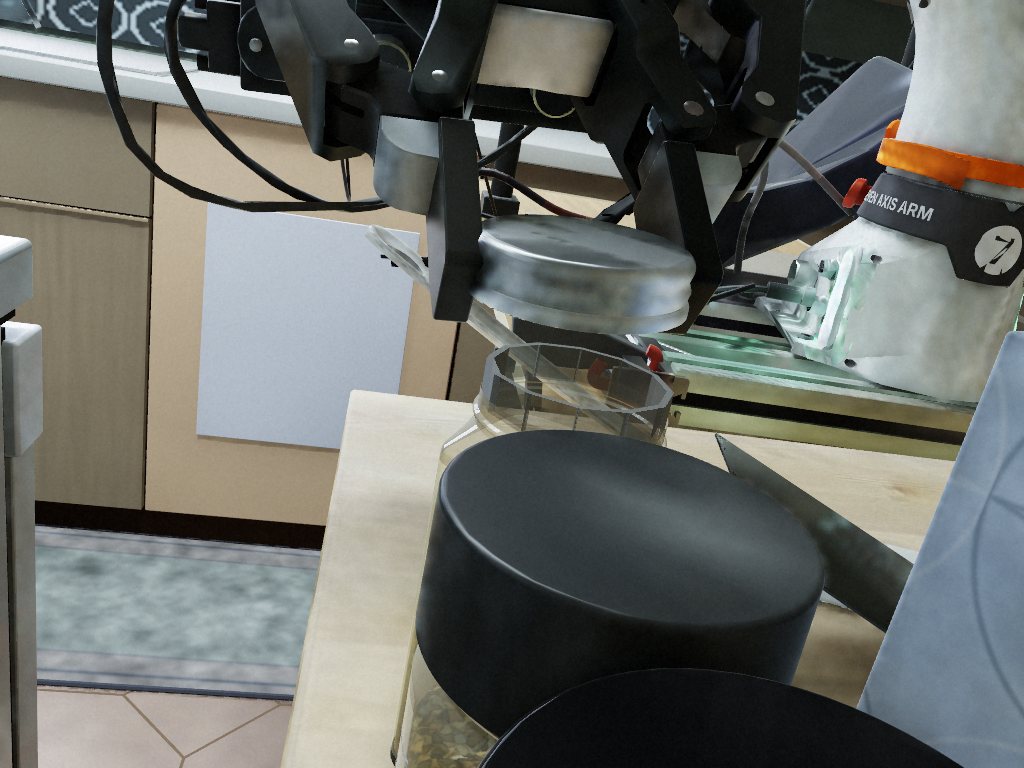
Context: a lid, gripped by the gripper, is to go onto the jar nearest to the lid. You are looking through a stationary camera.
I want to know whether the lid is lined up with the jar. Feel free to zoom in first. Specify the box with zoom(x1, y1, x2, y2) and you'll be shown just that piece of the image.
zoom(370, 120, 730, 480)
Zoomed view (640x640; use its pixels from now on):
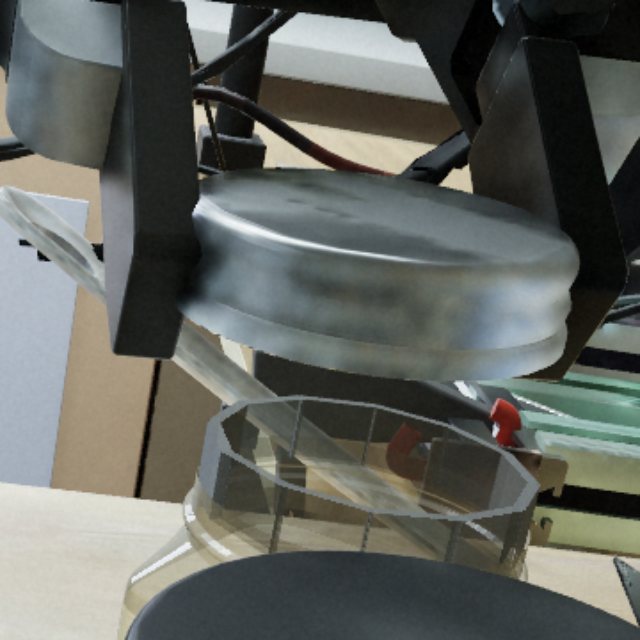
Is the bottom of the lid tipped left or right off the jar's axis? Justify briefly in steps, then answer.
Bottom at (365, 313)
10 mm back along its center line: (379, 225)
If it were straight, that would be at (383, 225)
The difference has a component of 3.9 px left
At about 9.2 px/mm, that's 3.9 / 9.2 = 0.4 mm
Its top leans asin(0.4 / 10) = 2° that way, so its bottom points right
=> right
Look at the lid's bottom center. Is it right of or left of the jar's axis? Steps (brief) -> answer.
Bottom at (365, 313), jar at (372, 452)
Gap along the axis ≈ 15.4 mm
Pushed straight on, it lands at (338, 442)
Its miss has a component of 35.3 px left
Scale that way ≈ 8.76 px/mm
Offset = 35.3 / 8.76 = 4.0 mm
=> left
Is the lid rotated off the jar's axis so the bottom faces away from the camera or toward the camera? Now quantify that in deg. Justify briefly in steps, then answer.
If it were straight, the lid would be seen about 77° from end-on
It's seen about 74° from end-on
Its top leans 77 - 74 = 3° toward the camera, so its bottom points away from the camera
=> away, 3°
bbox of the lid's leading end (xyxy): [167, 258, 564, 382]
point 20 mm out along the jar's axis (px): (408, 282)
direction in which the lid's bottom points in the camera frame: [-0.12, 0.92, 0.38]
